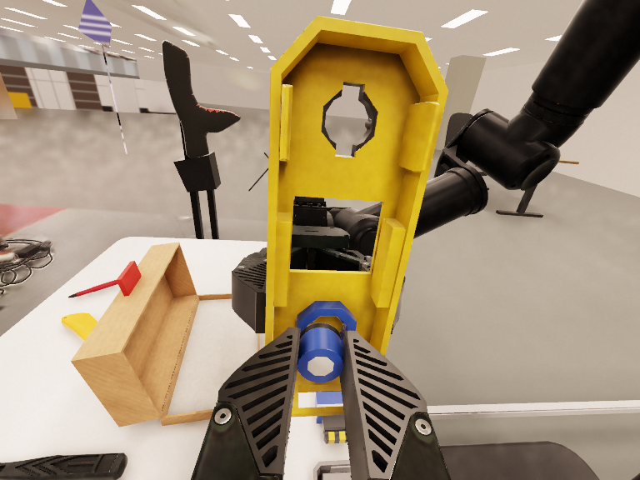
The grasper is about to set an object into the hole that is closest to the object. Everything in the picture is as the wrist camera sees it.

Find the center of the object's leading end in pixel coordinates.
[320, 336]
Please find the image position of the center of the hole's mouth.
[326, 333]
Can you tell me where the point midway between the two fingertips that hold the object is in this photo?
[320, 350]
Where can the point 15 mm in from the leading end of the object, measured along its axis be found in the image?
[320, 358]
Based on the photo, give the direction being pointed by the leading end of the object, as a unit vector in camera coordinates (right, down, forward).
[-0.02, -0.39, 0.92]
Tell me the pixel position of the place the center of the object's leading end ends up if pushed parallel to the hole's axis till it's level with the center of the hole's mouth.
[316, 317]
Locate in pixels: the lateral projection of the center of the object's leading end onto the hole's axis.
[330, 353]
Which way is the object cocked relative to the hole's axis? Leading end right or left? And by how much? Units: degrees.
right, 6 degrees
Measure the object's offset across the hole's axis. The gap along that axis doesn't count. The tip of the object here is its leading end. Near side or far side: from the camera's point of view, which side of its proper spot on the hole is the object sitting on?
Near side
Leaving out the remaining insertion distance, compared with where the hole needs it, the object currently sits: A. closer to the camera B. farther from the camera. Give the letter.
A
